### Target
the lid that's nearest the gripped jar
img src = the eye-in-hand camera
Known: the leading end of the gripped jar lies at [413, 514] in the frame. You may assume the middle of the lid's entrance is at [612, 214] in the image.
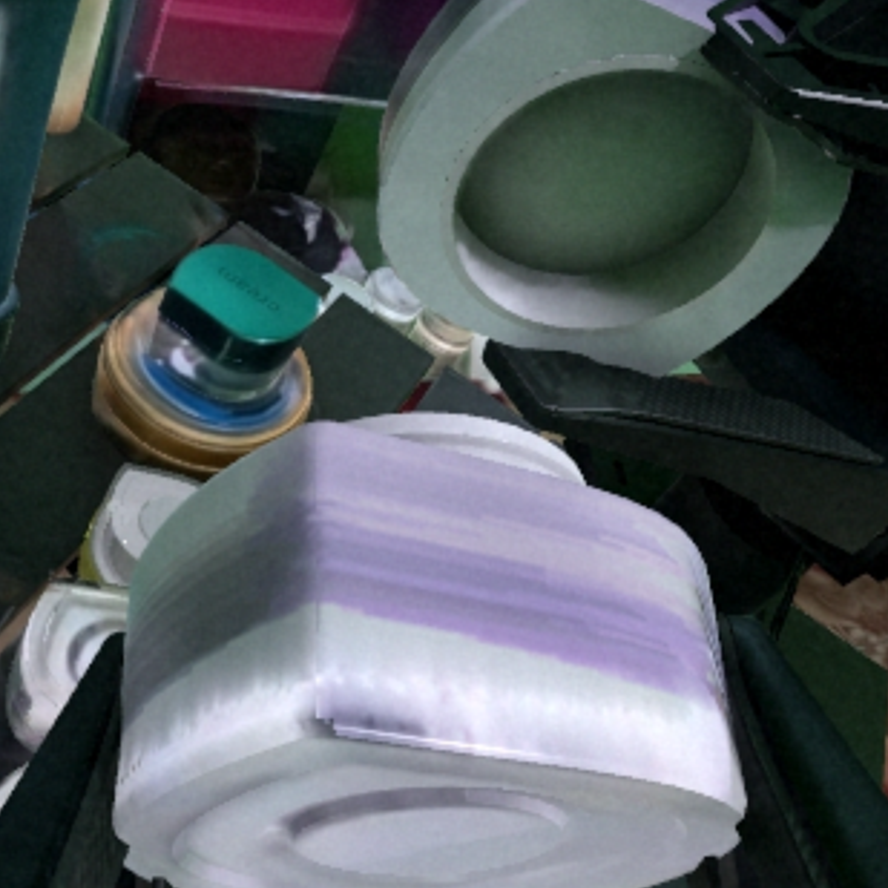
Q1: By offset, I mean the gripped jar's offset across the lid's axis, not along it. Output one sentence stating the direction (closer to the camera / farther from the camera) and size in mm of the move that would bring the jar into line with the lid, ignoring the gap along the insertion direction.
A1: Move it 4.8 mm closer to the camera.

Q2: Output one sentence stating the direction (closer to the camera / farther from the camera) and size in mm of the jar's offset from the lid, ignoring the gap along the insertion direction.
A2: The jar is 4.8 mm farther from the camera.

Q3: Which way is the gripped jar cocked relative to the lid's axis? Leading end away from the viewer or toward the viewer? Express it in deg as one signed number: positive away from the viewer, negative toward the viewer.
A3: -6

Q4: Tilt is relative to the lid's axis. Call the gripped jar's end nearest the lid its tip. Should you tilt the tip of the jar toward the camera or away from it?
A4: away

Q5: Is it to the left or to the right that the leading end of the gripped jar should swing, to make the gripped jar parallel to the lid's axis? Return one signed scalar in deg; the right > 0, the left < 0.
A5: -1

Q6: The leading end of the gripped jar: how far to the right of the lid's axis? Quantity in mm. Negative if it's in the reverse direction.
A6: -26.2
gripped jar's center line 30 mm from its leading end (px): [428, 812]
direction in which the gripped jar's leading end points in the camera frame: [-0.02, -0.81, 0.59]
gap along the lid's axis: 36.8 mm
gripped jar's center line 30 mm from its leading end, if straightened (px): [425, 800]
